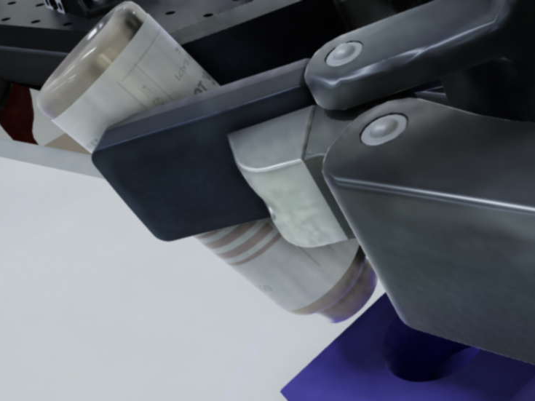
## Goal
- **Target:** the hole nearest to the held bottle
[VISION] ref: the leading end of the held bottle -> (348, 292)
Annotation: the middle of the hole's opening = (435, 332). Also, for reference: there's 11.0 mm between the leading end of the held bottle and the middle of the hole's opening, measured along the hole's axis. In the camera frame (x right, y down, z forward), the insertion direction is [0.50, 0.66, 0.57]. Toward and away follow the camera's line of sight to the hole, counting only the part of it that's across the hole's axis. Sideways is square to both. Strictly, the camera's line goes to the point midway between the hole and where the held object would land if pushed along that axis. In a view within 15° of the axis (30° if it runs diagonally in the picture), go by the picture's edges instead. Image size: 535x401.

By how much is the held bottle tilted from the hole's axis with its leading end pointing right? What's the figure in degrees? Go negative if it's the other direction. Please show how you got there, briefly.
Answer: Leading end at (348, 292)
50 mm back along its center line: (172, 132)
If it were straight, that would be at (209, 106)
The difference has a component of 46.2 px left
At about 5.66 px/mm, that's 46.2 / 5.66 = 8.2 mm
Its tail end leans asin(8.2 / 50) = 9° that way, so its leading end points right
So: 9
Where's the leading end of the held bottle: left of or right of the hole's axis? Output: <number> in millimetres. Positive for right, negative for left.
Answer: -10.0
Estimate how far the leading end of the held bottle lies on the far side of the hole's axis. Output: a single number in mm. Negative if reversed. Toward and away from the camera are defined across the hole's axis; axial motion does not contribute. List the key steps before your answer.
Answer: Leading end at (348, 292), hole at (435, 332)
Gap along the axis ≈ 11.0 mm
Pushed straight in, it lands at (372, 323)
Its miss has a component of 43.1 px away from the camera
Scale that way ≈ 3.06 px/mm
Offset = 43.1 / 3.06 = 14.1 mm
So: 14.1
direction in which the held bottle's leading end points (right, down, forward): [0.64, 0.58, 0.51]
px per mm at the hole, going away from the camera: 3.3
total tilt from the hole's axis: 10°
